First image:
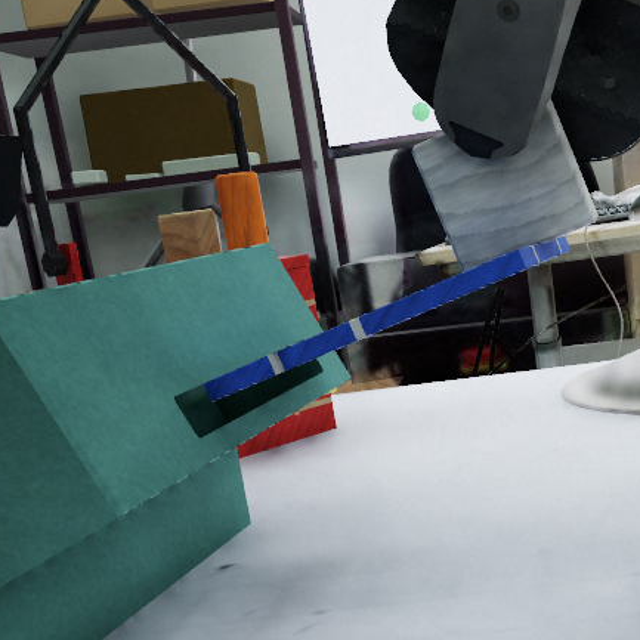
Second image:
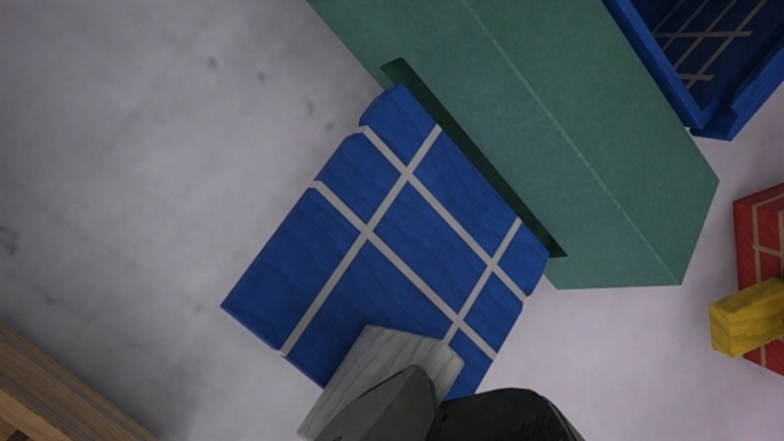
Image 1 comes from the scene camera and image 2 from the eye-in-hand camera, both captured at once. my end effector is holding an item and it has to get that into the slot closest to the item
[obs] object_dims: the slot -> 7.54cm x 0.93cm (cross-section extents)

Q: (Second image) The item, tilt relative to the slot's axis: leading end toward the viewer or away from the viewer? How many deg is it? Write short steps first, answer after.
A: Leading end at (476, 174)
50 mm back along its center line: (374, 332)
If it were straight, that would be at (386, 330)
The difference has a component of 9.4 px away from the viewer
At about 1.52 px/mm, that's 9.4 / 1.52 = 6.2 mm
Its back end leans asin(6.2 / 50) = 7° that way, so its leading end points toward the viewer
So: Toward, 7°
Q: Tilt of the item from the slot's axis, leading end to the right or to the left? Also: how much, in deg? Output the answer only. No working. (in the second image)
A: Right, 3°
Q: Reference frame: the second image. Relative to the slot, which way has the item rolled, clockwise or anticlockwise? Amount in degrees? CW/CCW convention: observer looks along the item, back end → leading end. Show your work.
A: Across its leading end, its midline runs from (396, 81) to (546, 253)
Matched to the slot, that would run from (394, 82) to (548, 253)
So it's rolled about 1° clockwise
So: Clockwise, 1°
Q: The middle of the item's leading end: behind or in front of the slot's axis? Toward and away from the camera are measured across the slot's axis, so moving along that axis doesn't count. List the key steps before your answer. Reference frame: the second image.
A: The second image: leading end at (476, 174), slot at (479, 167)
The first image: leading end at (266, 369), slot at (258, 382)
Let g be the gap along the axis, d the offset away from the second image's camera, and s the offset to the right in the second image
s ≈ 0.3 mm
In the second image it looks 1.9 mm out along the axis: 0.82 g + 0.57 d = 1.9
In the first image it looks -1.6 mm across the axis (down is positive): 0.86 d - 0.51 s = -1.6
Solving: g = 3.5 mm, d = -1.7 mm
So: In front
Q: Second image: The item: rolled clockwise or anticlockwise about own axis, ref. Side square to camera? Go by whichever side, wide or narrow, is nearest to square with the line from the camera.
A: Clockwise
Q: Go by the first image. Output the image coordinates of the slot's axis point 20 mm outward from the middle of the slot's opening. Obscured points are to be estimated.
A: (331, 338)
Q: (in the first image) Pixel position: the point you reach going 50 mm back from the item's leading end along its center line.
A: (471, 282)
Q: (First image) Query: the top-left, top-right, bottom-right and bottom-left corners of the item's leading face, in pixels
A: (201, 384), (310, 342), (317, 357), (209, 403)
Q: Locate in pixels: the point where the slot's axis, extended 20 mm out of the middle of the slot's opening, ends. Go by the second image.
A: (446, 223)
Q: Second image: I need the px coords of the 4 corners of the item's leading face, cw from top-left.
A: (391, 83), (400, 80), (551, 253), (541, 253)
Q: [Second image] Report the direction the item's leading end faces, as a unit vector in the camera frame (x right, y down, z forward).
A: [0.53, -0.77, 0.36]
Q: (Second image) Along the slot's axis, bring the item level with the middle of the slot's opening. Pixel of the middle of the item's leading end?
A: (482, 164)
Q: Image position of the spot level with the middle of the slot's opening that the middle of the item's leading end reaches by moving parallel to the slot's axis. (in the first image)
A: (253, 376)
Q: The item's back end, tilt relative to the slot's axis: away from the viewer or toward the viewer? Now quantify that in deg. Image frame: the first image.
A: Away, 1°
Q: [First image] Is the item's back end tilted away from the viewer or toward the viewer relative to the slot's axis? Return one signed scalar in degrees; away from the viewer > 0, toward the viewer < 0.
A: 1
